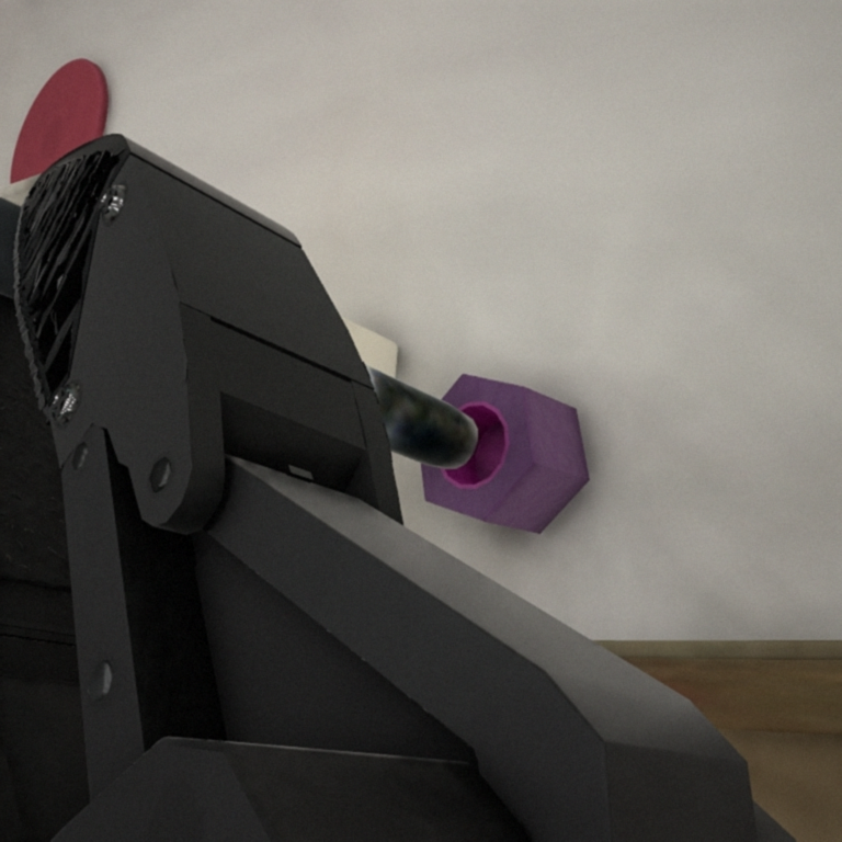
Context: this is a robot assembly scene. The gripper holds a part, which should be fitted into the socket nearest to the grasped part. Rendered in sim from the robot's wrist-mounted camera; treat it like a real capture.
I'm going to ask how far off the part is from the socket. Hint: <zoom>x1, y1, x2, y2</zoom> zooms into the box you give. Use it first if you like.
<zoom>360, 330, 580, 550</zoom>
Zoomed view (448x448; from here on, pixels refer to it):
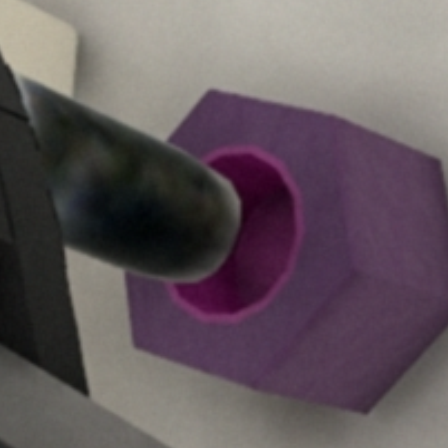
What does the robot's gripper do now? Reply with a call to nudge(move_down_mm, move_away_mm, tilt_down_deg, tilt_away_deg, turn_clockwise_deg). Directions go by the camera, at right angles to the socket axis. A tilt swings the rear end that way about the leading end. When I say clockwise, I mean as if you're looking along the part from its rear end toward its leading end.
nudge(-0.6, 5.5, 4, -5, 0)
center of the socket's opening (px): (228, 233)
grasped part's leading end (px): (200, 229)
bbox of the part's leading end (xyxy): [157, 174, 246, 285]
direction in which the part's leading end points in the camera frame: [0.67, 0.30, 0.68]
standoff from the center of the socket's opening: 12 mm
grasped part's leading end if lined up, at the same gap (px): (169, 215)
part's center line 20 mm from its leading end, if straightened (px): (94, 196)
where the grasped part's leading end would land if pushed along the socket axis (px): (258, 248)
